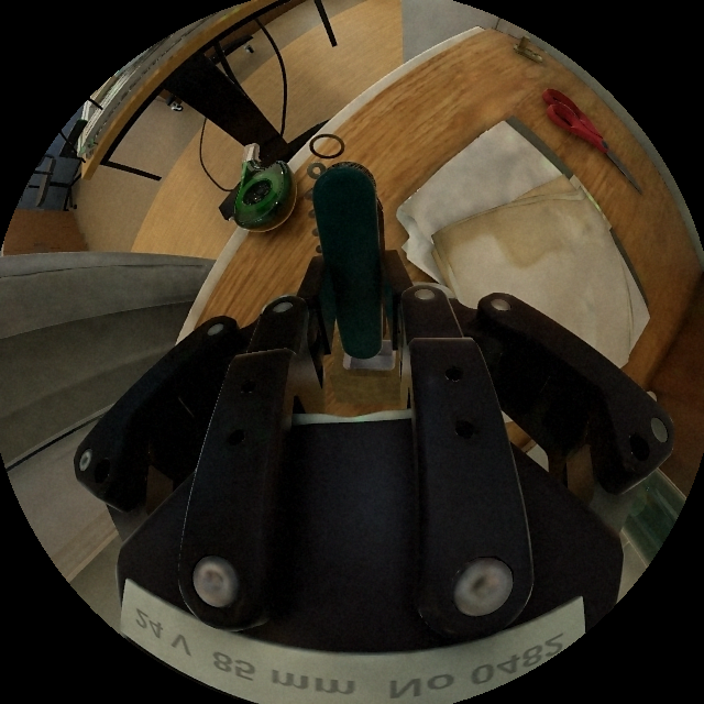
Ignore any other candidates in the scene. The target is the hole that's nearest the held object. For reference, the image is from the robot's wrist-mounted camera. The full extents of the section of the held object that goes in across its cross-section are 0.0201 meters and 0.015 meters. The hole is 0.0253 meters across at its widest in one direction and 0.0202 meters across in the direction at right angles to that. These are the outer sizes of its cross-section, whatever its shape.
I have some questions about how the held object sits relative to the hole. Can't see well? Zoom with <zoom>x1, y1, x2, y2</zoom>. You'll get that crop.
<zoom>220, 210, 430, 420</zoom>
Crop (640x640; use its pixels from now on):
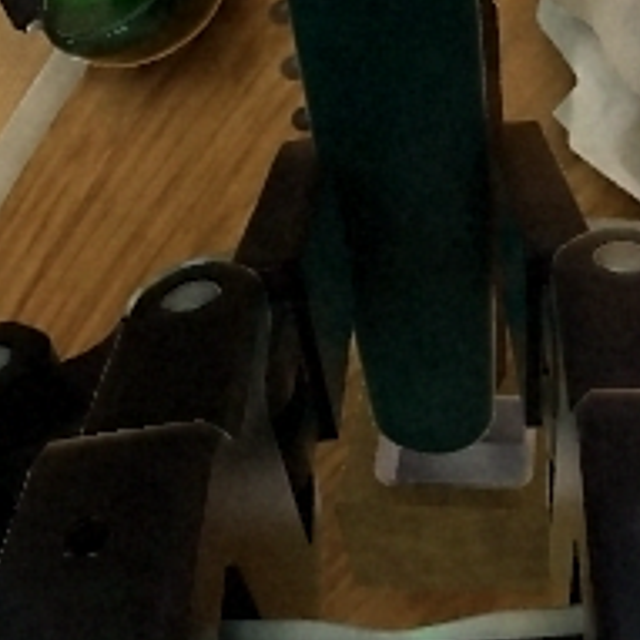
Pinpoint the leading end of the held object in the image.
[438, 426]
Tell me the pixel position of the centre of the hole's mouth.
[456, 438]
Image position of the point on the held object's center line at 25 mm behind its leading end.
[425, 320]
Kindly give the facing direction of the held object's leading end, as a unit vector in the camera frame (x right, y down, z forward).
[0.11, 0.62, 0.77]
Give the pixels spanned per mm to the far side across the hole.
4.1
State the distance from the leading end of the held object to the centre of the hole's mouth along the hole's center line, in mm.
4.1
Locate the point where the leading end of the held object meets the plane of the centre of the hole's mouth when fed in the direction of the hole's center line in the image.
[440, 442]
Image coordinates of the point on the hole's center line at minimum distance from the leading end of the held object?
[455, 422]
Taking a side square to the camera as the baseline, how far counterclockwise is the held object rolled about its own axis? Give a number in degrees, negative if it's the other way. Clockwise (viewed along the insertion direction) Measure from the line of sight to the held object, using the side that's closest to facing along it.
-9
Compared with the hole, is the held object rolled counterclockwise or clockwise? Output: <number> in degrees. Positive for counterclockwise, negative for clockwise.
2
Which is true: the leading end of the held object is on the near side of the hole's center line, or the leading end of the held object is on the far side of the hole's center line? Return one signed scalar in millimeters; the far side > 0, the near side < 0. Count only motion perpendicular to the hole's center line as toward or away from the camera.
-0.4
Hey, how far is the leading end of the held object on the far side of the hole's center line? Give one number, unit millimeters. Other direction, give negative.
-0.4
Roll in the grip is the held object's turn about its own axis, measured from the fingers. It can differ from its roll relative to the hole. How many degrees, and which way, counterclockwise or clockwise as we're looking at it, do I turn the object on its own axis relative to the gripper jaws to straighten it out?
6 degrees counterclockwise
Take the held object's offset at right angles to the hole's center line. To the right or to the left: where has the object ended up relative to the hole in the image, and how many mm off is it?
To the left, 3.0 mm
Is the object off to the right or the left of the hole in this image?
The left
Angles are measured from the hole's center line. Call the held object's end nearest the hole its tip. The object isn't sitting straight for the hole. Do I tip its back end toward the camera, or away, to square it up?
Away
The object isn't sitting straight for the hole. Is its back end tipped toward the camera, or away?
Toward
